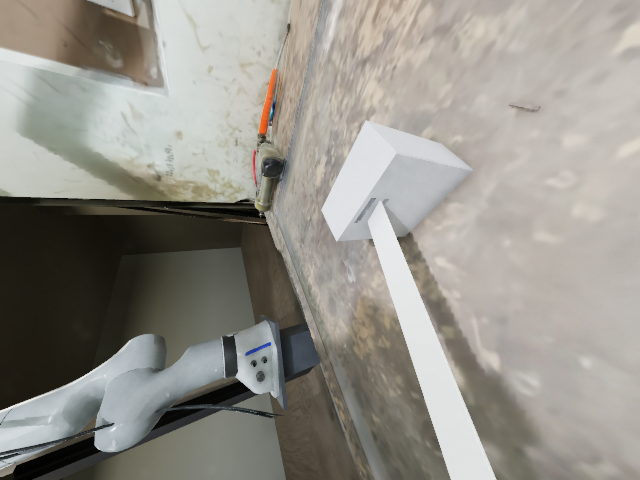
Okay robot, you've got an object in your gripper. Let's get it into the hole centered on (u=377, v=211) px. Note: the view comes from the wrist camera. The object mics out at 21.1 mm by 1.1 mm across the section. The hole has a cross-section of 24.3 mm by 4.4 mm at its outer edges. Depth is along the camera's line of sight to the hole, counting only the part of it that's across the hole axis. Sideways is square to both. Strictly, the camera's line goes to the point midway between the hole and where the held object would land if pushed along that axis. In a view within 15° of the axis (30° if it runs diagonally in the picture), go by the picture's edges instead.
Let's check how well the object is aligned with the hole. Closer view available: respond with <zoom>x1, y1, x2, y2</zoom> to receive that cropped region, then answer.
<zoom>330, 160, 470, 300</zoom>
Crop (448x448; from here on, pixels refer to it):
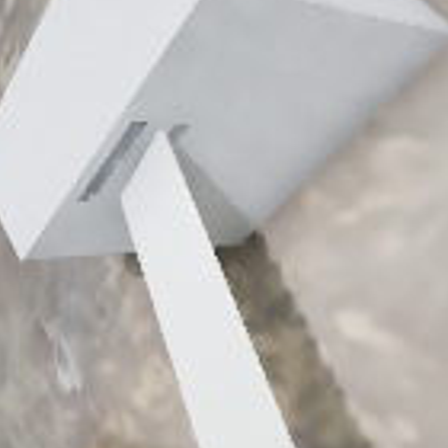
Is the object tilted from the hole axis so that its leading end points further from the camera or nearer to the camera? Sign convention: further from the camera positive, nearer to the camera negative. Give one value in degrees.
12
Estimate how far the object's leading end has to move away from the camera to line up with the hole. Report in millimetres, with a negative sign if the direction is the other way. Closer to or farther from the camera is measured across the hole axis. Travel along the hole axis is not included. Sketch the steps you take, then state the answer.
Leading end at (140, 166), hole at (152, 164)
Gap along the axis ≈ 2.2 mm
Pushed straight in, it lands at (135, 159)
Its miss has a component of 13.6 px nearer to the camera
Scale that way ≈ 2.29 px/mm
Offset = 13.6 / 2.29 = 5.9 mm
Answer: 5.9
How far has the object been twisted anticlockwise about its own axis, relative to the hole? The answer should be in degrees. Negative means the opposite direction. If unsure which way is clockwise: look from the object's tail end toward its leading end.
8
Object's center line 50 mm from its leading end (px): (215, 368)
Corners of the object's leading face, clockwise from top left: (159, 129), (163, 130), (124, 198), (119, 198)
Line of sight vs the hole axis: 60 deg
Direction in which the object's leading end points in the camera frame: [-0.09, -0.78, 0.62]
